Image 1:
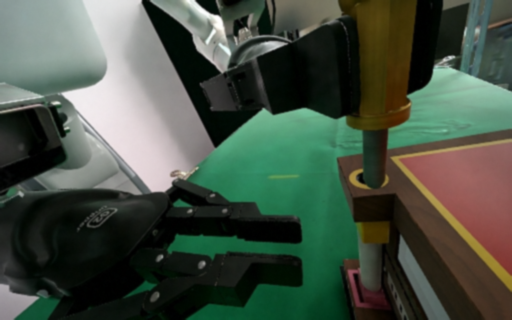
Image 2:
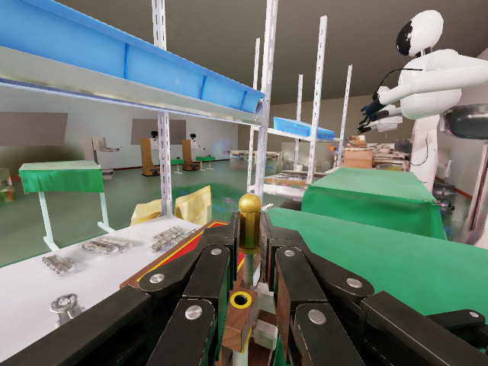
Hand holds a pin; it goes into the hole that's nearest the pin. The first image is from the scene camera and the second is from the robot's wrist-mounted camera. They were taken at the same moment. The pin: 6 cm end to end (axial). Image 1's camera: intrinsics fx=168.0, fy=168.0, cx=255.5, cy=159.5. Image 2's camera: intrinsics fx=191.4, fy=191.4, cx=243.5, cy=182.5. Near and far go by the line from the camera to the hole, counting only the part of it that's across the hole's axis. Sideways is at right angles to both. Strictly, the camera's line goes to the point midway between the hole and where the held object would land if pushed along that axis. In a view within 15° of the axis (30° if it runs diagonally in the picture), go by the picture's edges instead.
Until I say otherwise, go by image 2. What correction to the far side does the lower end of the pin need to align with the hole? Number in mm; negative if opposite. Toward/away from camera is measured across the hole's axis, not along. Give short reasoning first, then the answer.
Image 2: leading end at (248, 283), hole at (240, 299)
Image 1: leading end at (373, 185), hole at (367, 177)
Let g be the gap along the axis, d the offset away from image 2's camera, and s the offset to the right in image 2
s ≈ 4.4 mm
In image 2 it looks 9.3 mm out along the axis: 0.73 g + 0.68 d - 0.01 s = 9.3
In image 1 it looks -2.5 mm out along the axis: 0.78 g - 0.5 d - 0.36 s = -2.5
Solving: g = 4.5 mm, d = 8.9 mm
=> -8.9
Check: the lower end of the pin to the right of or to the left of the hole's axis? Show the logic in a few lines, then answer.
Leading end at (248, 283), hole at (240, 299)
Gap along the axis ≈ 4.6 mm
Pushed straight in, it lands at (247, 289)
Its miss has a component of 6.9 px right
Scale that way ≈ 1.57 px/mm
Offset = 6.9 / 1.57 = 4.4 mm
=> Right
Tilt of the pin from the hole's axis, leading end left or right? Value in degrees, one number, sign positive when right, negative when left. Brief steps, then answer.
Leading end at (248, 283)
50 mm back along its center line: (250, 209)
If it were straight, that would be at (249, 210)
The difference has a component of 0.2 px right
At about 1.65 px/mm, that's 0.2 / 1.65 = 0.1 mm
Its top leans asin(0.1 / 50) = 0° that way
=> 0
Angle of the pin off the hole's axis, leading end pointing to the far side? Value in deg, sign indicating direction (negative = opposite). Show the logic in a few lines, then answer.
Leading end at (248, 283)
50 mm back along its center line: (250, 209)
If it were straight, that would be at (249, 210)
The difference has a component of 0.8 px to the far side
At about 0.56 px/mm, that's 0.8 / 0.56 = 1.4 mm
Its top leans asin(1.4 / 50) = 2° that way, so its leading end points to the near side
=> -2
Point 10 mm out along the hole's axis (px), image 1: (367, 156)
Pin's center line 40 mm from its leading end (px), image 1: (376, 53)
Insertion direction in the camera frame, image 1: [0.32, 0.83, 0.45]
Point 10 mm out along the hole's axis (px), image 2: (241, 285)
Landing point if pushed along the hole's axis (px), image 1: (373, 195)
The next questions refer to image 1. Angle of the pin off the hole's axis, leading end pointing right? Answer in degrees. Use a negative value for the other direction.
-1
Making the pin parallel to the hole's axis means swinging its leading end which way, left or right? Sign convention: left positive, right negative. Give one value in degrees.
-1
